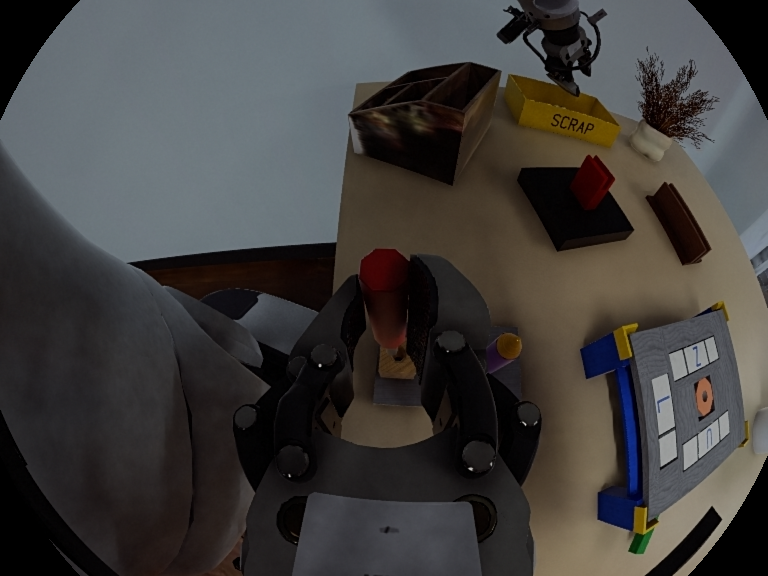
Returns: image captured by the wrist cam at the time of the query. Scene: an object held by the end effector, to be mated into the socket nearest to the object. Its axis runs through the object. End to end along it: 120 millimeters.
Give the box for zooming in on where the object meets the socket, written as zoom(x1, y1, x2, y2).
zoom(350, 290, 450, 390)
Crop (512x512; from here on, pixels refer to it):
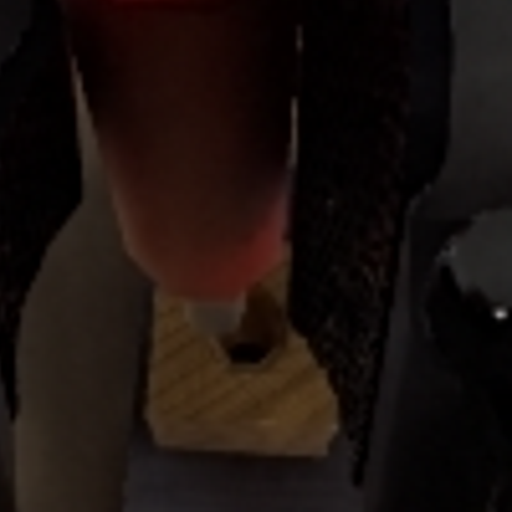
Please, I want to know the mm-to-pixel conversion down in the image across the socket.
6.1
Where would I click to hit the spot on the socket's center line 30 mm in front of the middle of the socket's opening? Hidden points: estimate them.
(248, 281)
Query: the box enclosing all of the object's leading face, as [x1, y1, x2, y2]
[184, 280, 243, 337]
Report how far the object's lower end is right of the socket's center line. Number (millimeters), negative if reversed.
-5.0
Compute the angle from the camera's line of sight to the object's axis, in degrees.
14 degrees
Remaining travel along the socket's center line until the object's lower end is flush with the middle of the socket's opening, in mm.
Can't tell exactly from nearly end-on: probably 10 to 34 mm. A look from the side would help.
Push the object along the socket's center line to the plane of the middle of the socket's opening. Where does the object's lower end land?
(216, 343)
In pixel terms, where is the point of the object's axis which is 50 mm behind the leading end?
(204, 202)
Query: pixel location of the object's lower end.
(213, 308)
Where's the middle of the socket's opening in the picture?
(247, 329)
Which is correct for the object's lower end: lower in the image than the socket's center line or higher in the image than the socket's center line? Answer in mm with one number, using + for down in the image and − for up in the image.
2.3
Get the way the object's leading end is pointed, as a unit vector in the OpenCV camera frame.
[0.05, 0.44, 0.90]
